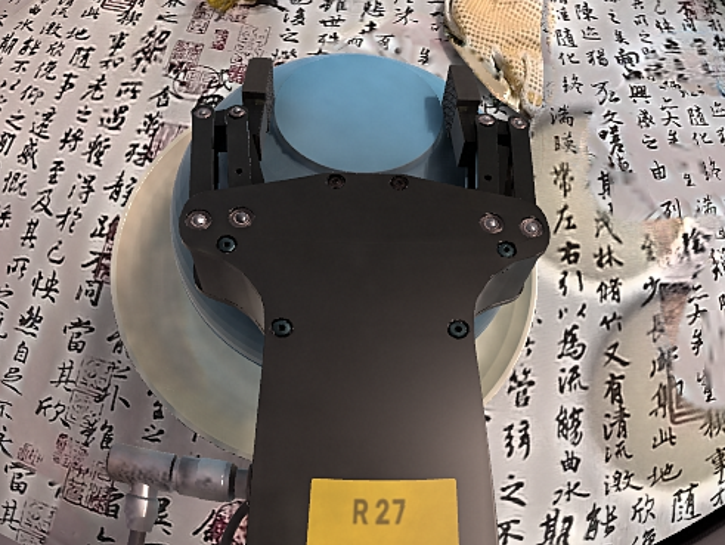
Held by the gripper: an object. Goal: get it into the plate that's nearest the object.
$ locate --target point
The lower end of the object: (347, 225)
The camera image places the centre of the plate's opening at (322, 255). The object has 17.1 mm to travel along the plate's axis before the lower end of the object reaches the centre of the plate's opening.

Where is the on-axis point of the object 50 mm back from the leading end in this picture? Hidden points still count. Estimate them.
(353, 152)
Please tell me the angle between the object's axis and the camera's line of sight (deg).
33 deg
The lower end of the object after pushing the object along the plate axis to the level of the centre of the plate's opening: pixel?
(346, 238)
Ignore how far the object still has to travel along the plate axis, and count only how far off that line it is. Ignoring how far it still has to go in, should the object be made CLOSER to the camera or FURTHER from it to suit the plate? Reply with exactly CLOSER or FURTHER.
CLOSER
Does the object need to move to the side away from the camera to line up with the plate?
No
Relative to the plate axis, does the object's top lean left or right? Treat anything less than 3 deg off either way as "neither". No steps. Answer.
neither
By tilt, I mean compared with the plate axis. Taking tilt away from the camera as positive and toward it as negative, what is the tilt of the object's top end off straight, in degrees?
+10°
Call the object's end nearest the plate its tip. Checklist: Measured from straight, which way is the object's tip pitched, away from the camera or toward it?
The tip is pitched 10° toward the camera.
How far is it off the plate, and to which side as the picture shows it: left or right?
10.6 mm to the right
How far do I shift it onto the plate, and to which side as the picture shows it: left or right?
10.6 mm to the left
